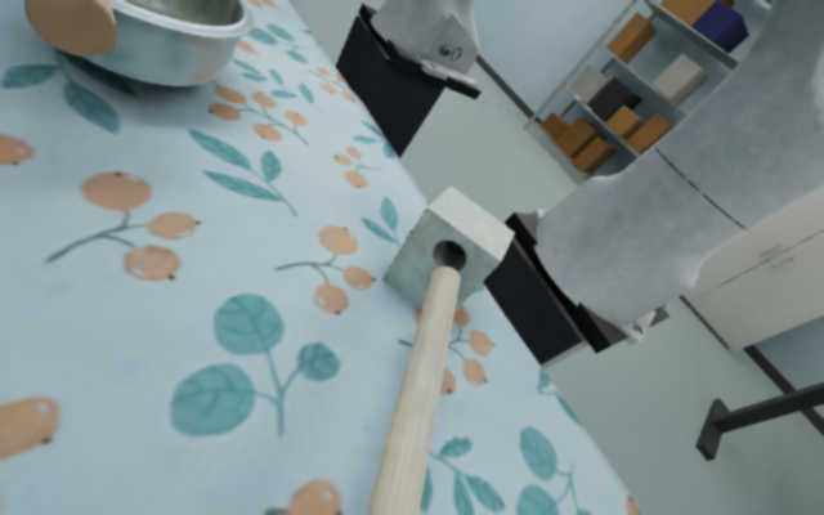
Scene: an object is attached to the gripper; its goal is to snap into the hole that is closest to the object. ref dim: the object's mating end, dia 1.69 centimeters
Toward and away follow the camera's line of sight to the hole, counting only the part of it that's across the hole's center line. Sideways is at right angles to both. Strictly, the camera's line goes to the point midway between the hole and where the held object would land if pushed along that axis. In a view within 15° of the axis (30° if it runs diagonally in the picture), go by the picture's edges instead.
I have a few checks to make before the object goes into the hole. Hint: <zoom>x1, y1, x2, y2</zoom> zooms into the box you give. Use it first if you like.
<zoom>330, 180, 510, 360</zoom>
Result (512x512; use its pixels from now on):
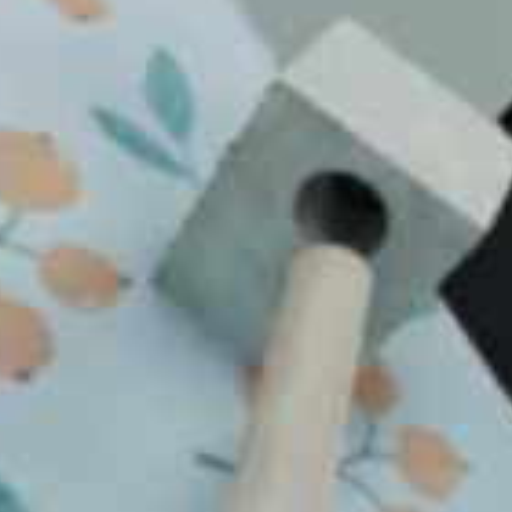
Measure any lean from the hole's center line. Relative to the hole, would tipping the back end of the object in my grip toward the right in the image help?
No
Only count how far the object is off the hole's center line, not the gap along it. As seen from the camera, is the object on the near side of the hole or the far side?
far
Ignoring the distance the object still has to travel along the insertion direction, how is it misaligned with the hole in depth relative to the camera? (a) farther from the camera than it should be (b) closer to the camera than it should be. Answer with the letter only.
a
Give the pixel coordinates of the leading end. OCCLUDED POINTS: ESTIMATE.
[331, 274]
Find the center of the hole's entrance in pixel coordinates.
[339, 216]
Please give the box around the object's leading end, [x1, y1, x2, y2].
[291, 241, 371, 305]
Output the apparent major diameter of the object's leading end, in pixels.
81 px
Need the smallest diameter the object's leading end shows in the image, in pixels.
61 px
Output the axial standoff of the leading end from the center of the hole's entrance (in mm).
13.8 mm
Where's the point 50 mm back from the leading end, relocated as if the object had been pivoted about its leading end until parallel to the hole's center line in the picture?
[229, 418]
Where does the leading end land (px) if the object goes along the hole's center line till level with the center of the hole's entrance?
[352, 243]
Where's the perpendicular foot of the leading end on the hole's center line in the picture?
[317, 246]
